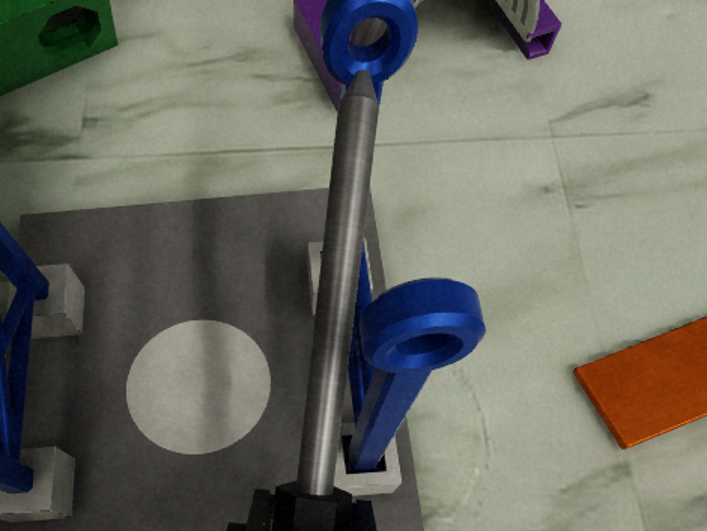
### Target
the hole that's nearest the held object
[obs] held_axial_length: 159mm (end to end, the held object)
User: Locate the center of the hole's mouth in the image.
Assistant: [370, 47]
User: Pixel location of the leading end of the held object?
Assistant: [362, 73]
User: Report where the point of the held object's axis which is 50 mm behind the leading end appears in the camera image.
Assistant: [342, 250]
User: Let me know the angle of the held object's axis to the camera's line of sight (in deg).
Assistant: 62 degrees
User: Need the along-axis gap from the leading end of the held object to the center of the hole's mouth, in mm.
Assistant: 9.0 mm
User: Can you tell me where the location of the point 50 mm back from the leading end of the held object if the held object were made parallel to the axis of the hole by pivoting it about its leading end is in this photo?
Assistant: [385, 213]
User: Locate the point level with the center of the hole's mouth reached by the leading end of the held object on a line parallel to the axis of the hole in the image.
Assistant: [358, 50]
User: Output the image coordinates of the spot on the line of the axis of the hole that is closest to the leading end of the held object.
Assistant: [374, 69]
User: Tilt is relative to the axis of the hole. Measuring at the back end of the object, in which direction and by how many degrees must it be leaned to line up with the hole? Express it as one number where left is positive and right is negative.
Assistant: -17°
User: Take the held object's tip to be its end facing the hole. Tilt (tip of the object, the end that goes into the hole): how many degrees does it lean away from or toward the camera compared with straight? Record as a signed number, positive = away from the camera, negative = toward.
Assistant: -22°
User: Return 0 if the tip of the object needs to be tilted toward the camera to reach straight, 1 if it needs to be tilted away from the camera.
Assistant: 1
